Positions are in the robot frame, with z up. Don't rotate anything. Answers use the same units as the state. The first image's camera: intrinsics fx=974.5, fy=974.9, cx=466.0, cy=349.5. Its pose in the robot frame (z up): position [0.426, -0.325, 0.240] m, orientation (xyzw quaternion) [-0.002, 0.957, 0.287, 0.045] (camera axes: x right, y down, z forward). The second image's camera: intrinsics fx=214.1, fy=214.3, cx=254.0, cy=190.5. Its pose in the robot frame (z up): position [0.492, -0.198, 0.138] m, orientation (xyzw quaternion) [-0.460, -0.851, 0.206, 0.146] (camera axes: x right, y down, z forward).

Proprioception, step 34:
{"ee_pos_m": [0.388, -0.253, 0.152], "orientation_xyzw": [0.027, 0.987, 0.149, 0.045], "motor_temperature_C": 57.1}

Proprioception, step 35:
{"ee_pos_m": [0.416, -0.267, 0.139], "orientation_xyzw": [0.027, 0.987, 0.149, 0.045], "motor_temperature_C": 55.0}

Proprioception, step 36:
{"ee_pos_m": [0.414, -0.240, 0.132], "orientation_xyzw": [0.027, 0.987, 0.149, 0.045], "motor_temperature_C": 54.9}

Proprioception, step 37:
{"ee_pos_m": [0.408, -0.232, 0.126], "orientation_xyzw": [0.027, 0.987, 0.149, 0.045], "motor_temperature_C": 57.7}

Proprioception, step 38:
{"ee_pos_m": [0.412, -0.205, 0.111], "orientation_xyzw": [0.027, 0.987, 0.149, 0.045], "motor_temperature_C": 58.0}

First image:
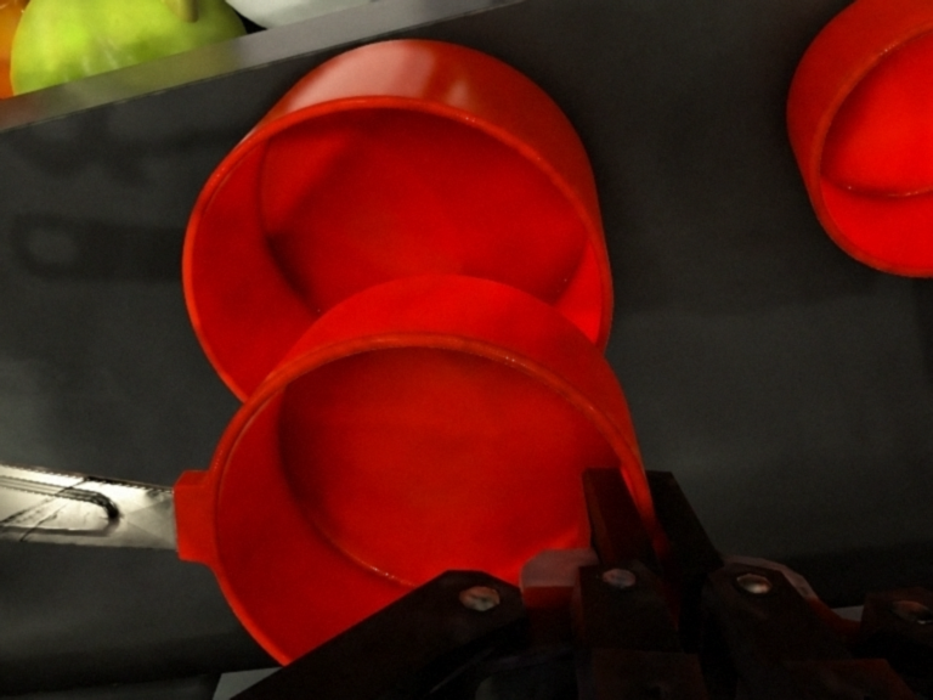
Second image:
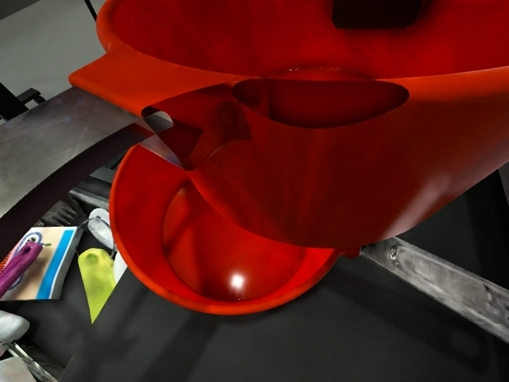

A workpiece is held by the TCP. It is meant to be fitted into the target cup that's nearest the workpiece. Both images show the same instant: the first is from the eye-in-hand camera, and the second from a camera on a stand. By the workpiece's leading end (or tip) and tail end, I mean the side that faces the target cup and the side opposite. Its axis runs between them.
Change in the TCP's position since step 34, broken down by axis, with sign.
[0.024, 0.048, -0.041]
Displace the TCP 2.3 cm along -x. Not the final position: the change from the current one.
[-0.023, 0.000, 0.000]
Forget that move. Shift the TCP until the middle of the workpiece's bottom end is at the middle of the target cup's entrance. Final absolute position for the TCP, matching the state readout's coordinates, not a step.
[0.425, -0.222, 0.088]
